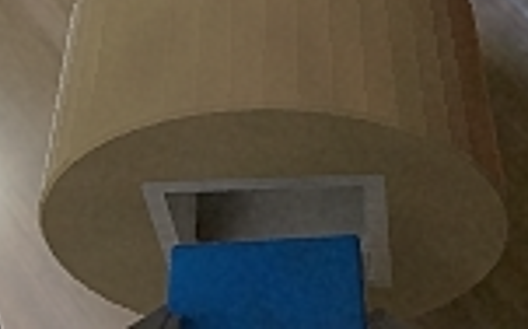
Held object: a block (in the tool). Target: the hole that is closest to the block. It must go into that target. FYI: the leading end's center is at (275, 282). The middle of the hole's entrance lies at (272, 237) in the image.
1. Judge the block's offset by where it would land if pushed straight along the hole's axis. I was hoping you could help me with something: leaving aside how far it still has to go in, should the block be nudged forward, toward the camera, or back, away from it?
back
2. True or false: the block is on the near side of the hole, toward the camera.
True
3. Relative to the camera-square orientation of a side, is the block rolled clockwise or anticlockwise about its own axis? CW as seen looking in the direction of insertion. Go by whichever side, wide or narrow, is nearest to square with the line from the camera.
Anticlockwise
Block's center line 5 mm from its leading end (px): (276, 322)
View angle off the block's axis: 67°
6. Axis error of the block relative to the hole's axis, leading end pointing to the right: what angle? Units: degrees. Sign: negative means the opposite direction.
-1
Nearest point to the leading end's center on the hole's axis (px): (273, 293)
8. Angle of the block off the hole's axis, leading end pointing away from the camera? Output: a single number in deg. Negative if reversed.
0
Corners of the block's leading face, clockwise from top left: (169, 243), (358, 231), (372, 317), (200, 326)
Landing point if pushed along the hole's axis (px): (275, 225)
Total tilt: 1°
